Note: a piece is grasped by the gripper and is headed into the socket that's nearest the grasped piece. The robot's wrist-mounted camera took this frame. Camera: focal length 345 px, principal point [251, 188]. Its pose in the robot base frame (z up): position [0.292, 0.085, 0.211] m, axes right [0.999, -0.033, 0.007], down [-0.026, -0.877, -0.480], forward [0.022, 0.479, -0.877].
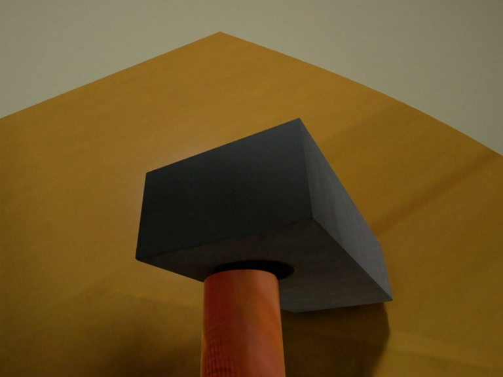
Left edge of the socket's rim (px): [211, 274]
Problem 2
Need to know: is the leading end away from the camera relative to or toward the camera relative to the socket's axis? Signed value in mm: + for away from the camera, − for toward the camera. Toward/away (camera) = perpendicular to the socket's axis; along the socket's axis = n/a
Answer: 2.7
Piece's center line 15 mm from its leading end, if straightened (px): [241, 326]
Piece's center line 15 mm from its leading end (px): [242, 326]
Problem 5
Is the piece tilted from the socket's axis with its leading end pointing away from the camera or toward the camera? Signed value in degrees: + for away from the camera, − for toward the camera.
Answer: 3
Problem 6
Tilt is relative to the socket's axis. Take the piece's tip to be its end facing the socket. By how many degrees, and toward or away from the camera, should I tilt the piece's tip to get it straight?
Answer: 3 degrees, toward the camera.
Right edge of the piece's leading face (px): [277, 279]
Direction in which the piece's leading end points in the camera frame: [-0.05, -0.85, 0.52]
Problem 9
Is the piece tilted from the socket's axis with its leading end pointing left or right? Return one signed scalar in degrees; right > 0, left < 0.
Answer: -1
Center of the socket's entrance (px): [253, 273]
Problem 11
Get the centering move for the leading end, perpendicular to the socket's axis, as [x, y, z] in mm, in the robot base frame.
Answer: [4.5, 0.0, 2.7]
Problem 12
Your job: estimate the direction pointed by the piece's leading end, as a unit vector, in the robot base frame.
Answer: [-0.02, 1.00, -0.05]
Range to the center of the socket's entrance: 12.4 cm
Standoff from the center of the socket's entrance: 1.9 mm
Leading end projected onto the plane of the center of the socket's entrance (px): [240, 275]
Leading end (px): [240, 280]
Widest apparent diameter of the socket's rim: 83 px
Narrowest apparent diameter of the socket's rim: 22 px
